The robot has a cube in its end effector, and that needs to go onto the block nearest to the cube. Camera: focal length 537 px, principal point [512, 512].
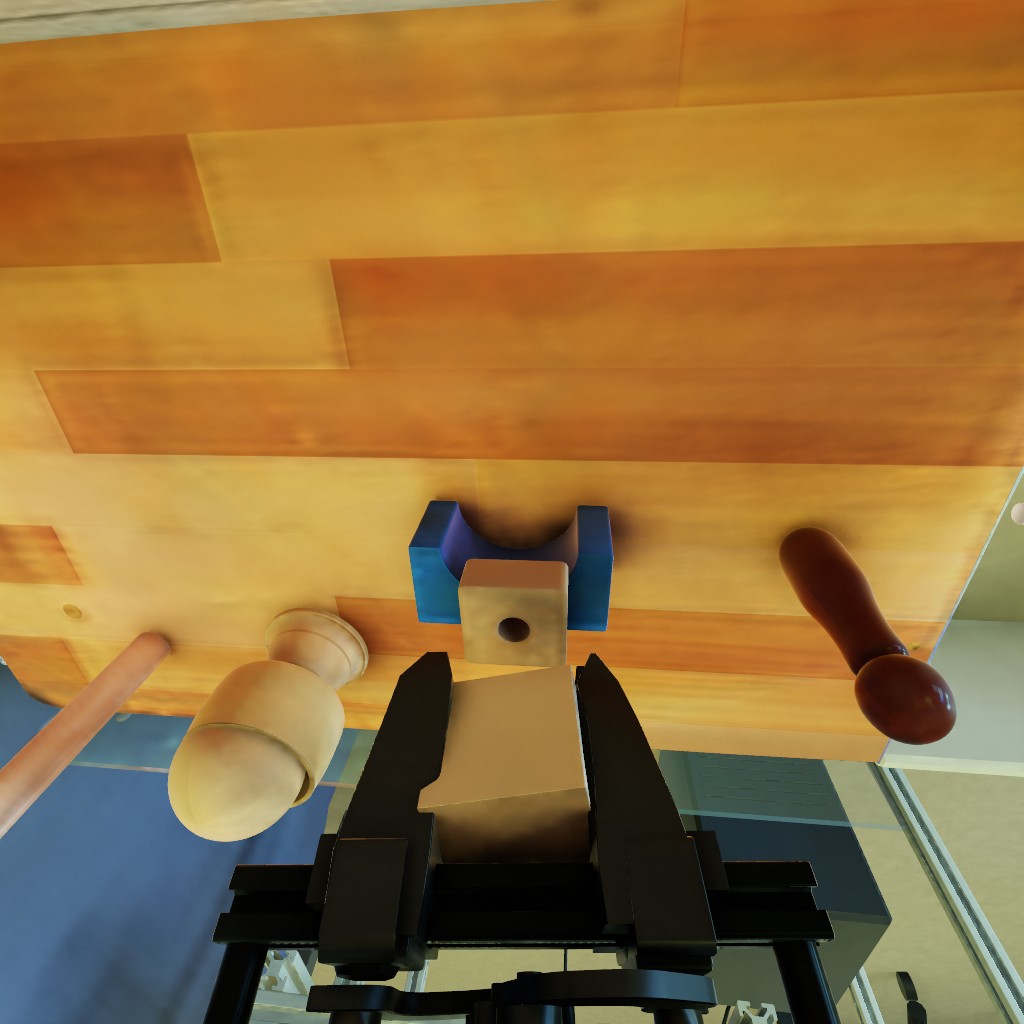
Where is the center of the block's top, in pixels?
[513, 630]
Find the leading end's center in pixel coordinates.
[517, 719]
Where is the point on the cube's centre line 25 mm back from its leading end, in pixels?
[517, 827]
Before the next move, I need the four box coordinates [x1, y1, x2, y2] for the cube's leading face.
[438, 663, 590, 768]
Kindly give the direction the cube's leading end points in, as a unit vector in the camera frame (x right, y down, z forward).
[0.01, -0.47, 0.88]
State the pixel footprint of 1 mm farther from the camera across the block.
2.7
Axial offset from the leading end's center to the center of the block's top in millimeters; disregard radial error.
31 mm
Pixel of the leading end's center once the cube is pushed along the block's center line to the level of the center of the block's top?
[527, 626]
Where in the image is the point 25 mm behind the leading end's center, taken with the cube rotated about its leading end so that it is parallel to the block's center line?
[504, 829]
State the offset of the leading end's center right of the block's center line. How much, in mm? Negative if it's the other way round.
4
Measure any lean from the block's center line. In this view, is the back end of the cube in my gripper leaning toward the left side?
No
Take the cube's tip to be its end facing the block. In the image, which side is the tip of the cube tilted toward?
Left
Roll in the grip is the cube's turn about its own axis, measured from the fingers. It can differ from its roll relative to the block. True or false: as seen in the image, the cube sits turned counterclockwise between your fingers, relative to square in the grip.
True
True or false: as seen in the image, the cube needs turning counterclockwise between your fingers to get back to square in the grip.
False
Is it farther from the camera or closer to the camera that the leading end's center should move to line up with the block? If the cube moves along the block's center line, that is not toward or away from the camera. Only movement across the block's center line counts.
farther
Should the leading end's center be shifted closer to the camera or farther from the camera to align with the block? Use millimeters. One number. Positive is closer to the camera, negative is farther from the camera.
-2
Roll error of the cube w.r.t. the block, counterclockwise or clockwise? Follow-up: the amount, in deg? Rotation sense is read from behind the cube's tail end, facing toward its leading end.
counterclockwise, 10°
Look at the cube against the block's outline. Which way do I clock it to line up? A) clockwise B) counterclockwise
A
